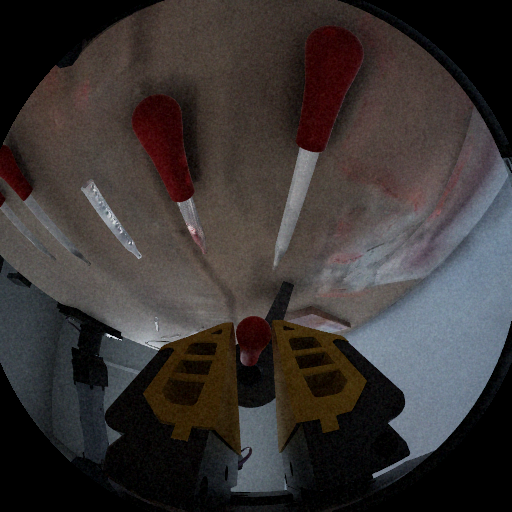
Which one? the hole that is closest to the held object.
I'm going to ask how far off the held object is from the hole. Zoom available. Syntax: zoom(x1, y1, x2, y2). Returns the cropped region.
zoom(200, 310, 300, 410)
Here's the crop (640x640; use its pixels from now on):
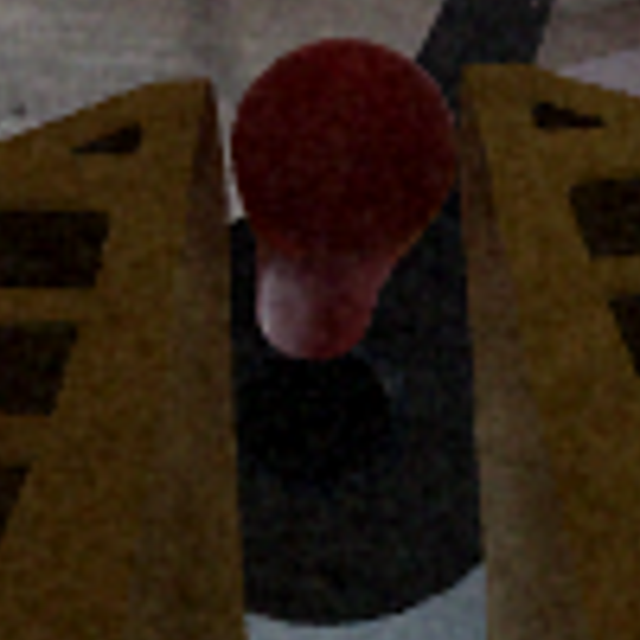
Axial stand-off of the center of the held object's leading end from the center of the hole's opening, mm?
Hard to tell from nearly end-on: about 6 to 19 mm. A side view would help.
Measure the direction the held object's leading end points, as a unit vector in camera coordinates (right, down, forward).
[-0.09, 0.77, 0.63]
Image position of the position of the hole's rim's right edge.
(412, 415)
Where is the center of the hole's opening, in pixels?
(322, 416)
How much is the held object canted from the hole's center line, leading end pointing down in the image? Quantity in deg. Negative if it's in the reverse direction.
16
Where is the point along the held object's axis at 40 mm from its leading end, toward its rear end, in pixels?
(353, 99)
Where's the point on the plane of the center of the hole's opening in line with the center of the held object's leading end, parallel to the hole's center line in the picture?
(310, 317)
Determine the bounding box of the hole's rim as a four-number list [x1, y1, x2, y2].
[231, 331, 412, 500]
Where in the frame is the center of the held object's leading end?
(313, 310)
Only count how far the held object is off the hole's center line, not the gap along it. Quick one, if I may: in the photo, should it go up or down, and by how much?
Down, 10 mm
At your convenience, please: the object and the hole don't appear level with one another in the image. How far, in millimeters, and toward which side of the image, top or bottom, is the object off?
Toward the top, 10 mm
